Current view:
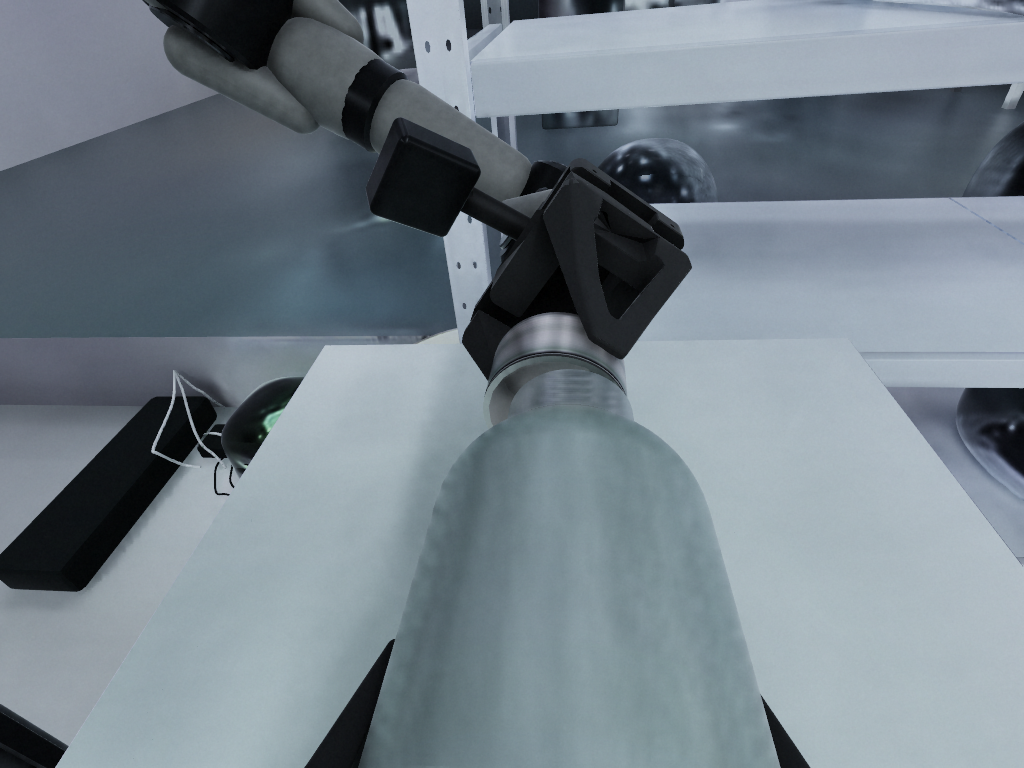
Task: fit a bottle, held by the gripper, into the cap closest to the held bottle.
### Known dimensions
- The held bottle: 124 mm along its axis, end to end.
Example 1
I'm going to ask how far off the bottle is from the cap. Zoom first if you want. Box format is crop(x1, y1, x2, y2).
crop(230, 188, 810, 768)
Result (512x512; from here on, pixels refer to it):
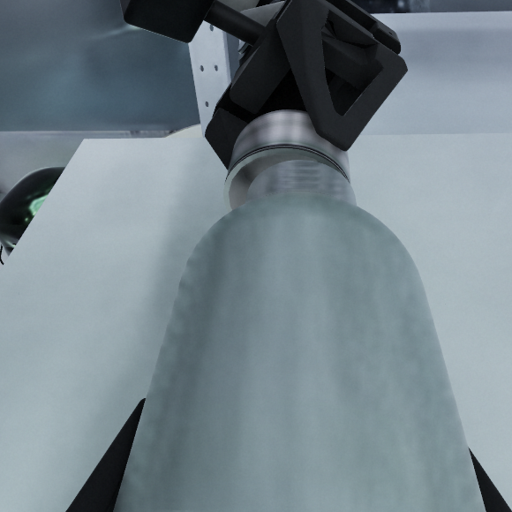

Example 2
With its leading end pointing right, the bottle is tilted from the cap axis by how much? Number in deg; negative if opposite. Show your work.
Leading end at (300, 206)
50 mm back along its center line: (298, 311)
If it were straight, that would be at (294, 318)
The difference has a component of 3.4 px right
At about 3.39 px/mm, that's 3.4 / 3.39 = 1.0 mm
Its tail end leans asin(1.0 / 50) = 1° that way, so its leading end points left
So: -1

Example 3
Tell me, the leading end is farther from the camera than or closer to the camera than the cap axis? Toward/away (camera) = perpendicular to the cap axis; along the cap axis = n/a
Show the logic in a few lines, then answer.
Leading end at (300, 206), cap at (286, 200)
Gap along the axis ≈ 6.9 mm
Pushed straight in, it lands at (300, 194)
Its miss has a component of 7.2 px closer to the camera
Scale that way ≈ 1.89 px/mm
Offset = 7.2 / 1.89 = 3.8 mm
So: Closer

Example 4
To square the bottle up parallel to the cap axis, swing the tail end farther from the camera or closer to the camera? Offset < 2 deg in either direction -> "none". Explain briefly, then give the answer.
If it were straight, the bottle would be seen about 42° from end-on
It's seen about 38° from end-on
Its tail end leans 42 - 38 = 4° closer to the camera, so its leading end points farther from the camera
So: Farther

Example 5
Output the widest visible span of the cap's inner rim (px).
118 px

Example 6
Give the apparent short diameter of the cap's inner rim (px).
88 px

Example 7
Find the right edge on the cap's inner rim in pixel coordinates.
(346, 204)

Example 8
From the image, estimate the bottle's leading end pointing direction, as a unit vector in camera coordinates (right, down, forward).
[0.10, -0.56, 0.82]

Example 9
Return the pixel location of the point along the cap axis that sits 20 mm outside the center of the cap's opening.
(283, 236)
